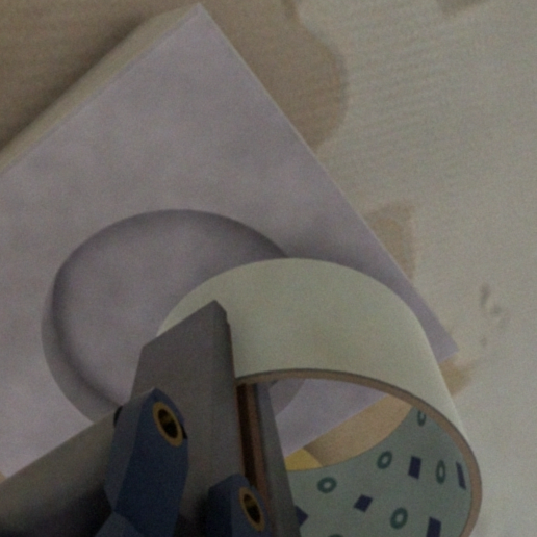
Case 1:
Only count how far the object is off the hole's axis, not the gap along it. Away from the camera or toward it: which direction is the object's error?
Away from the camera.
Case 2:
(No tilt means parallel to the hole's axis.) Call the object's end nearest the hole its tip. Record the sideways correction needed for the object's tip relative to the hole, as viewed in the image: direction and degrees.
Left, 3.4°
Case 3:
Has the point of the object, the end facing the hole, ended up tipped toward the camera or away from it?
Toward the camera
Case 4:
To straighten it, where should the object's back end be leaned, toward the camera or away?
It should be leaned toward the camera.
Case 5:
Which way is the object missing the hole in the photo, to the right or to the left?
It's missing it to the right.
